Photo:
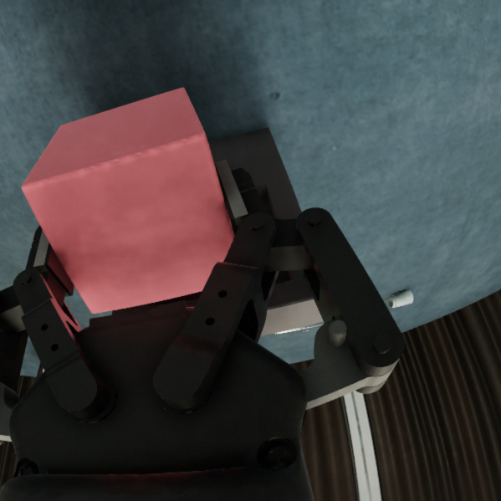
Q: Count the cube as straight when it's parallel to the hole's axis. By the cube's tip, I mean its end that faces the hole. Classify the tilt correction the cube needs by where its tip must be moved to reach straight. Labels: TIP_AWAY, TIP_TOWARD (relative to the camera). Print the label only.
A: TIP_AWAY

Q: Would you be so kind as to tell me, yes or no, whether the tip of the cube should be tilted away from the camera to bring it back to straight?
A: Yes

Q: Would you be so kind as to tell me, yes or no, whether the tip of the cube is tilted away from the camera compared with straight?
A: No

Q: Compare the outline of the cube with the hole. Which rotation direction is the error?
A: Counterclockwise

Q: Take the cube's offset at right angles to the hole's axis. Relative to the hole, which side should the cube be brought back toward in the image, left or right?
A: Right

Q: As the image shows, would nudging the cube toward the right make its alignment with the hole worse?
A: No

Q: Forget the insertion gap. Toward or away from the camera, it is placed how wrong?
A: Too much toward the camera

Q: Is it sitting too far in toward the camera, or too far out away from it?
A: Too far in toward the camera
